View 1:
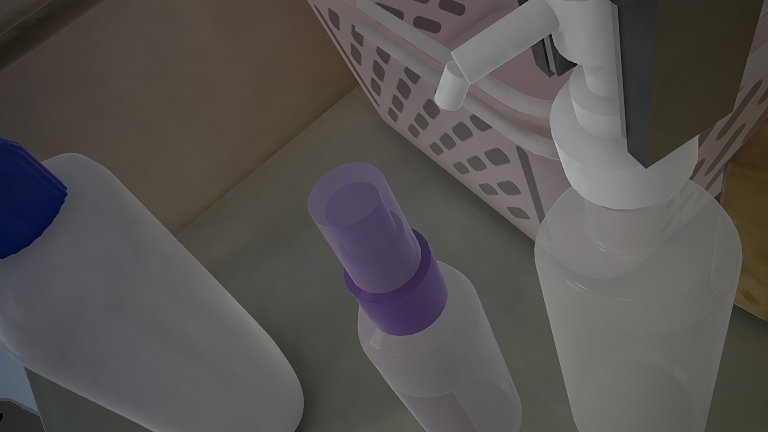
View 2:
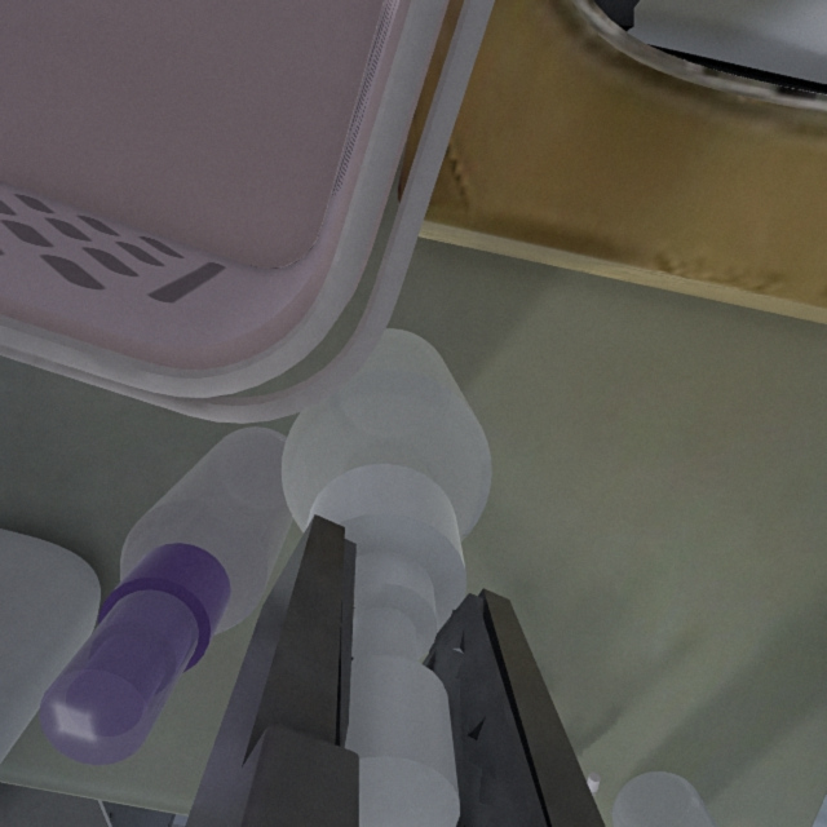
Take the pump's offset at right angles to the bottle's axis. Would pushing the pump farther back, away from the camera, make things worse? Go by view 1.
Yes
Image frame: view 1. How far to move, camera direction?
0.7 mm toward the camera.
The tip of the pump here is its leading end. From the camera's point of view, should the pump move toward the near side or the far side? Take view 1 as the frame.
Toward the near side.
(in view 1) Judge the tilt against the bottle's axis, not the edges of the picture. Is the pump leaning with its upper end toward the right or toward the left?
Its upper end is leaning toward the left.
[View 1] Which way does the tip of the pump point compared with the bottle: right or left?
Right
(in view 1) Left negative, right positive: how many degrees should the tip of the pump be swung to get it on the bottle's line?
-6°
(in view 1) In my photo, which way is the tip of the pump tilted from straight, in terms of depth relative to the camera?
Away from the camera
